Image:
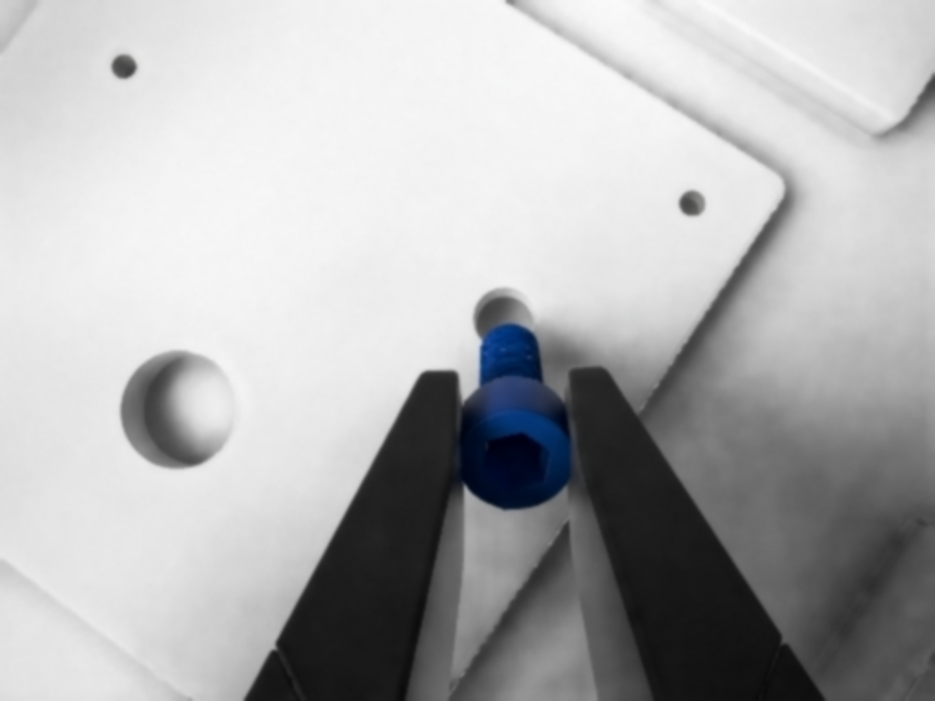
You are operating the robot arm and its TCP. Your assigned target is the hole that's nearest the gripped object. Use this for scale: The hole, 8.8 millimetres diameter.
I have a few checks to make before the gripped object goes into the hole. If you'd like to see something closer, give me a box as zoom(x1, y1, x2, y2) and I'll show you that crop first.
zoom(350, 190, 680, 520)
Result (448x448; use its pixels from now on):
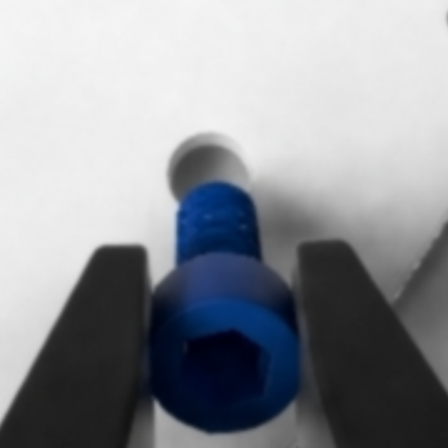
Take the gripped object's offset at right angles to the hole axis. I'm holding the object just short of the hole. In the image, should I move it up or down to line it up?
up
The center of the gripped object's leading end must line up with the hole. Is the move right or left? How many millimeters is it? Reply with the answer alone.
left, 0.6 mm
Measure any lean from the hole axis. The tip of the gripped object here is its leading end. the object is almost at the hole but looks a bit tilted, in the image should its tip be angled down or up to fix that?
its tip should be angled down.
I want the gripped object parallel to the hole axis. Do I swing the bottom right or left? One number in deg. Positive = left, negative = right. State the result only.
-1
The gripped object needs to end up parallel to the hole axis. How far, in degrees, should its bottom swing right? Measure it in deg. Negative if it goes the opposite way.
1
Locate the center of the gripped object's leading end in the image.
(216, 215)
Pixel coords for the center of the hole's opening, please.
(210, 173)
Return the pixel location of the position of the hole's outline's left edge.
(168, 174)
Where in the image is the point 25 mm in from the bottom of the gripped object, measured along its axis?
(223, 348)
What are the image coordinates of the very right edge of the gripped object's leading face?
(257, 215)
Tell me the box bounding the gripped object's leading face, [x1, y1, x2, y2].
[176, 179, 256, 251]
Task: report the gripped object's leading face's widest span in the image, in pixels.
80 px
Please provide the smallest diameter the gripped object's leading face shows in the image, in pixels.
71 px
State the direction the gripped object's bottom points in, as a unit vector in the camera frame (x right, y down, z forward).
[0.03, -0.43, 0.90]
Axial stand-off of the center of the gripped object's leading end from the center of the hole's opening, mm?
Can't tell exactly from nearly end-on: about 4 to 16 mm. A look from the side would help.
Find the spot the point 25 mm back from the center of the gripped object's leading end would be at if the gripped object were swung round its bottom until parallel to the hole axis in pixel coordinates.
(217, 192)
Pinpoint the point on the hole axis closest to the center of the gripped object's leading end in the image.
(210, 168)
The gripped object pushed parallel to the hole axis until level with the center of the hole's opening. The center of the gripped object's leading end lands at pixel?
(216, 219)
